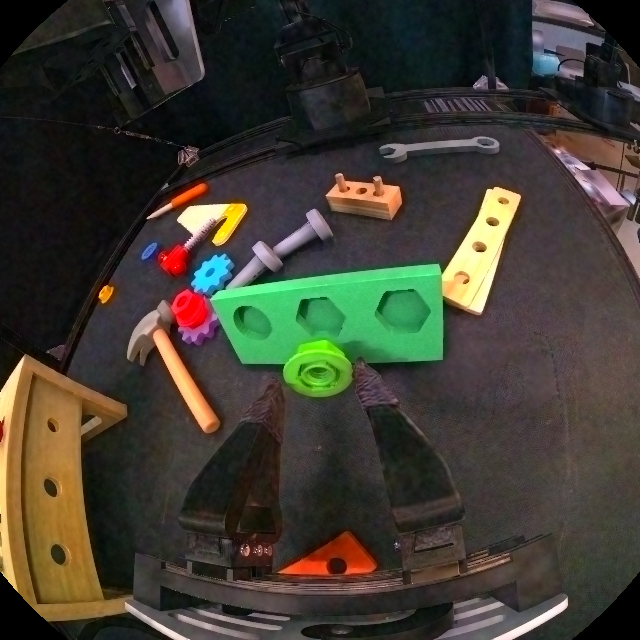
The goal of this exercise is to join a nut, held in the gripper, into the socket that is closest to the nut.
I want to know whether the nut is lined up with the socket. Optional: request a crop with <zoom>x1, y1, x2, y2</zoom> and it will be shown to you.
<zoom>280, 270, 400, 390</zoom>
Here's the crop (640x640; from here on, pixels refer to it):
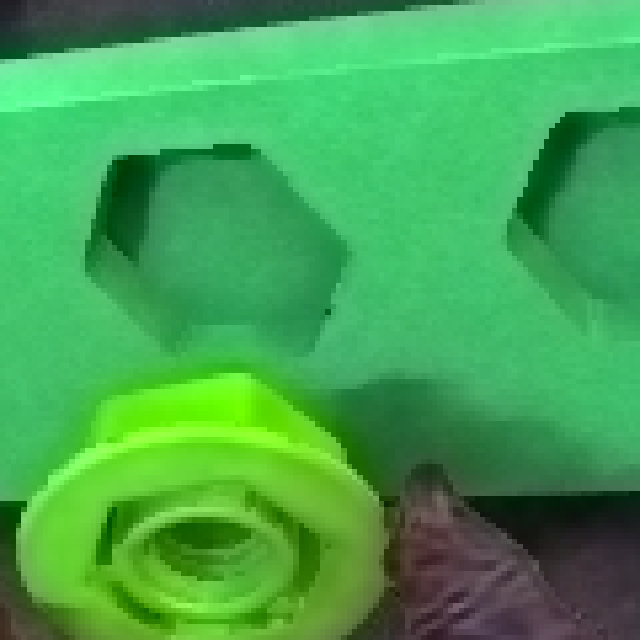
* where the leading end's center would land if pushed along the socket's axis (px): [272, 299]
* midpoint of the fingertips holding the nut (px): [204, 540]
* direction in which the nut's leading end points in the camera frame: [0.01, -0.61, 0.80]
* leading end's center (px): [206, 472]
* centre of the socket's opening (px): [212, 260]
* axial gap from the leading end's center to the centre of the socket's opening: 28.7 mm
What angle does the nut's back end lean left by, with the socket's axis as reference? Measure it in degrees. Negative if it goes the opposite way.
-14
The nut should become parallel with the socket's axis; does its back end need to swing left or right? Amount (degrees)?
left, 14 deg
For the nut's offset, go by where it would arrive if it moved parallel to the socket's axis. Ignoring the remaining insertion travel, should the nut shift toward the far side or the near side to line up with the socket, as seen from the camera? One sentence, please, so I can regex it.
It should shift toward the near side.
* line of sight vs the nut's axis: 45 deg
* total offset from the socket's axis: 8.1 mm
